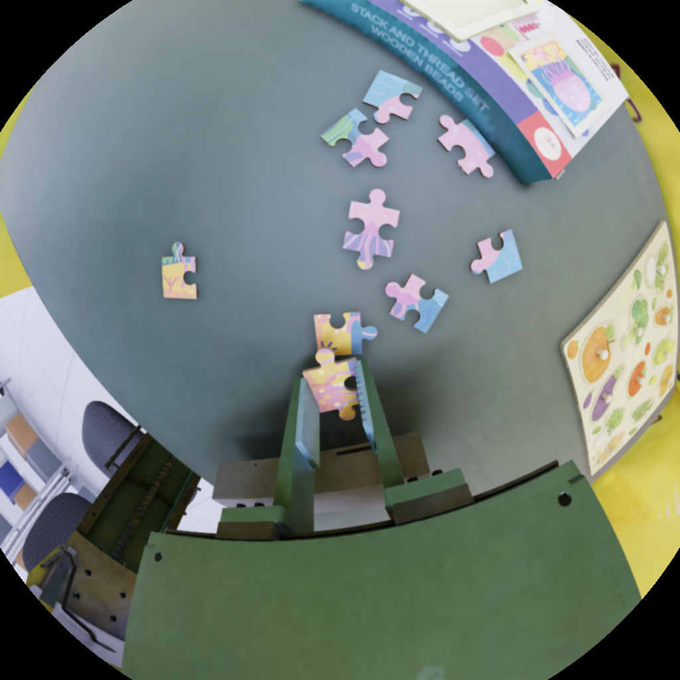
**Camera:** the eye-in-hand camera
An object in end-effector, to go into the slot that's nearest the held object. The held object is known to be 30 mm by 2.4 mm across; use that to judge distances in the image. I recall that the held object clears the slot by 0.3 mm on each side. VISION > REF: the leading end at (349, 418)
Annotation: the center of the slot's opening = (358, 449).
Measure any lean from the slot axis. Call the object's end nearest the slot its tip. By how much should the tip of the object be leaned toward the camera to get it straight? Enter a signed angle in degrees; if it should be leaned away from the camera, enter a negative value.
-13°

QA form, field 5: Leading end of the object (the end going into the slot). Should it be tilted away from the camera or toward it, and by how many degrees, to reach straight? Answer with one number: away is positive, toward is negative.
13°

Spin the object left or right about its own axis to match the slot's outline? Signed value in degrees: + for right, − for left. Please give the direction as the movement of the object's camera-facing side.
0

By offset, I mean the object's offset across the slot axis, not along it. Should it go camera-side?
Yes.

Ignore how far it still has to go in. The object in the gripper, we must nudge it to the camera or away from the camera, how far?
To the camera, 9.6 mm.

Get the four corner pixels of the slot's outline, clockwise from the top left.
(335, 452), (380, 443), (381, 447), (336, 456)

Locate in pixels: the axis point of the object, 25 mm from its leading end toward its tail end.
(337, 387)

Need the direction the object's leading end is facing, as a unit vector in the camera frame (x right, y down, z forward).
[0.29, 0.86, 0.43]

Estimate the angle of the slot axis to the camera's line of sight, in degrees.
29

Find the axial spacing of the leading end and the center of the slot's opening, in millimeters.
23.4

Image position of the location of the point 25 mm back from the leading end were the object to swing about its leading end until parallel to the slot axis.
(338, 394)

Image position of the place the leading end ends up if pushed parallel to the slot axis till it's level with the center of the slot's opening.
(357, 436)

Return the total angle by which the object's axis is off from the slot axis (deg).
13
